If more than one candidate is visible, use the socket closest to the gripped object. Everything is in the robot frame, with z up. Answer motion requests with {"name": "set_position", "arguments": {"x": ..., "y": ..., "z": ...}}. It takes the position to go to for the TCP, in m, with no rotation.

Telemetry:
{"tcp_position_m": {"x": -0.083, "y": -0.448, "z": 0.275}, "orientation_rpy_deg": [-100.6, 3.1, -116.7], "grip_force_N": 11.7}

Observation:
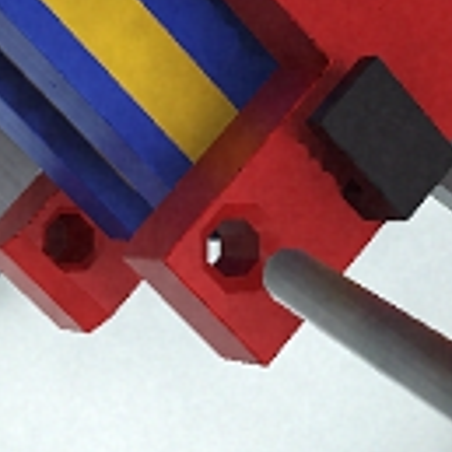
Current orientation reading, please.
[-100.6, 3.1, -116.7]
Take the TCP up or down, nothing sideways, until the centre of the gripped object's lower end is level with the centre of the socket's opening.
{"name": "set_position", "arguments": {"x": -0.083, "y": -0.448, "z": 0.257}}
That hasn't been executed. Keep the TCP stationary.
{"name": "set_position", "arguments": {"x": -0.083, "y": -0.448, "z": 0.275}}
